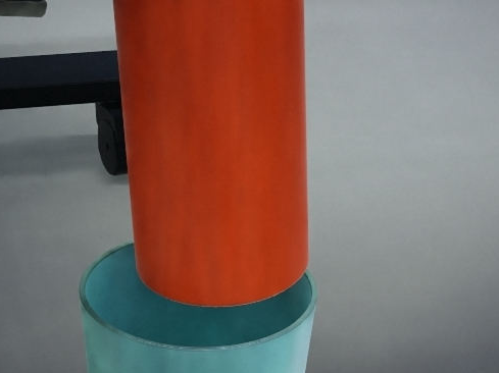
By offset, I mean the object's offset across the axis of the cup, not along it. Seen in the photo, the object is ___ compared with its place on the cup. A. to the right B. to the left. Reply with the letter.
A
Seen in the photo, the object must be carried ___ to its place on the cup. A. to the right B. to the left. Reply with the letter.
B
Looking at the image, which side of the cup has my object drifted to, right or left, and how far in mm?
Right, 4.6 mm
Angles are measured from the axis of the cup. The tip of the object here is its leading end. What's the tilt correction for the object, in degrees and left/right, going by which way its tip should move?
4° left
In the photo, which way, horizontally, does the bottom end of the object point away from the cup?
Right
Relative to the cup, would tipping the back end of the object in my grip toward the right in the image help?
Yes
